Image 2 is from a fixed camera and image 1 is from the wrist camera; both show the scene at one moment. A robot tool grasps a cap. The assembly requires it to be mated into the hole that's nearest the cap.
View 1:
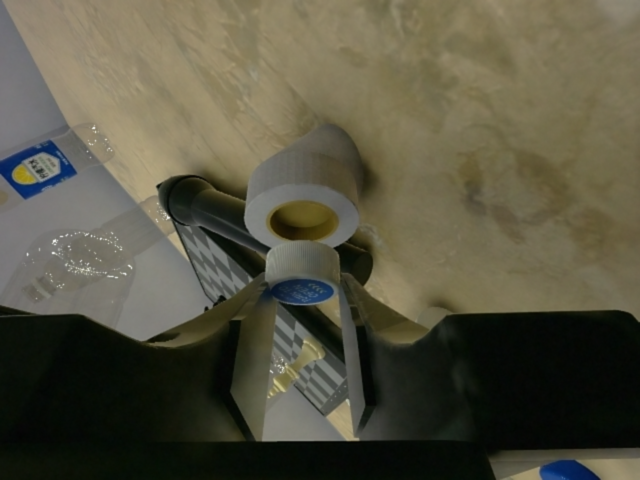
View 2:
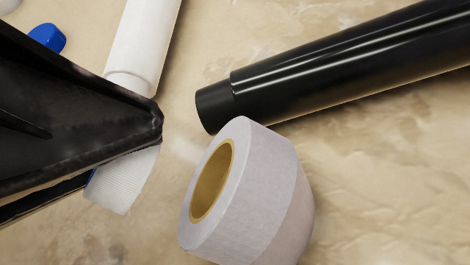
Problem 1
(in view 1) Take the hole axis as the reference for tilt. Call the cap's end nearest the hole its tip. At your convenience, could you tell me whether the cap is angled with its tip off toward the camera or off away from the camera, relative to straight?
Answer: Toward

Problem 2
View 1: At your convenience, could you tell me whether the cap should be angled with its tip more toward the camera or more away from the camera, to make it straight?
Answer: Away

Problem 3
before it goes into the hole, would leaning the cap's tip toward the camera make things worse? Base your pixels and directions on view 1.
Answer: yes

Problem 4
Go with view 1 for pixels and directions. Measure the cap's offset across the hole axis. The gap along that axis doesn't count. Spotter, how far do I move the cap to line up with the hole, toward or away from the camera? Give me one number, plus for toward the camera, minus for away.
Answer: -9.0 mm

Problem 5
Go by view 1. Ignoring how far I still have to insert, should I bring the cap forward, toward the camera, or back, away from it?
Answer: I should bring it back.

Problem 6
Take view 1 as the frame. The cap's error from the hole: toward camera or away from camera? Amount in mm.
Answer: Toward camera, 9.0 mm.
